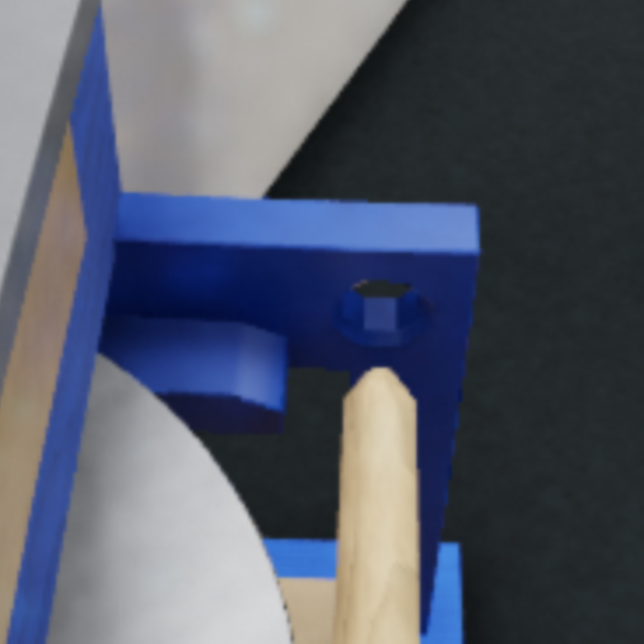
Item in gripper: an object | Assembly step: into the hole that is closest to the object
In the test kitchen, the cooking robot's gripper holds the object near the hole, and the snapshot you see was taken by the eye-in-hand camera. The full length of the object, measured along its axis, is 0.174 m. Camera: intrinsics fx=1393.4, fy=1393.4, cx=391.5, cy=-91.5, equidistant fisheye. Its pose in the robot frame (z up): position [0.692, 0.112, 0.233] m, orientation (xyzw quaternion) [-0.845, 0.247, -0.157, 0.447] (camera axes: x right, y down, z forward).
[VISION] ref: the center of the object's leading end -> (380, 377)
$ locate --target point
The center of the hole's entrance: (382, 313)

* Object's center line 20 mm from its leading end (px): (378, 499)
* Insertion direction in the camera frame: [0.00, -0.56, 0.83]
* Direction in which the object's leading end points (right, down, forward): [0.00, -0.37, 0.93]
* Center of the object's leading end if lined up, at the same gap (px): (381, 368)
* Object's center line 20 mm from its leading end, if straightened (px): (379, 523)
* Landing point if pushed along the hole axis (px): (380, 322)

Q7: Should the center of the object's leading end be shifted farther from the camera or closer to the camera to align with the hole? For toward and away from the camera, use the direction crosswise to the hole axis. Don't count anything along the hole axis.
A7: Closer

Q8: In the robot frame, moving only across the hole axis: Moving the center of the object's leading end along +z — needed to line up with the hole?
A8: Yes

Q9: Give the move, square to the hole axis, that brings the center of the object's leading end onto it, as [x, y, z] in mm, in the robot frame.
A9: [0.1, -0.1, 1.7]

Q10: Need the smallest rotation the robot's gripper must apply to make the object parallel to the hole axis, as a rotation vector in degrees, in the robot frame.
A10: [10, -7, 1]

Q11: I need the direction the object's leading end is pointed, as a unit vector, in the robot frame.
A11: [0.56, 0.80, -0.20]

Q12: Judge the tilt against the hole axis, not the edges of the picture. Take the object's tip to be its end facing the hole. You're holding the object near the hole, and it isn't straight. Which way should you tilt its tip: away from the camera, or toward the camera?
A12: toward

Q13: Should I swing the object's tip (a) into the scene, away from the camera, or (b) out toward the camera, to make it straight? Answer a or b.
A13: b
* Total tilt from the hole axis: 12°
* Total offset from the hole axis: 2 mm
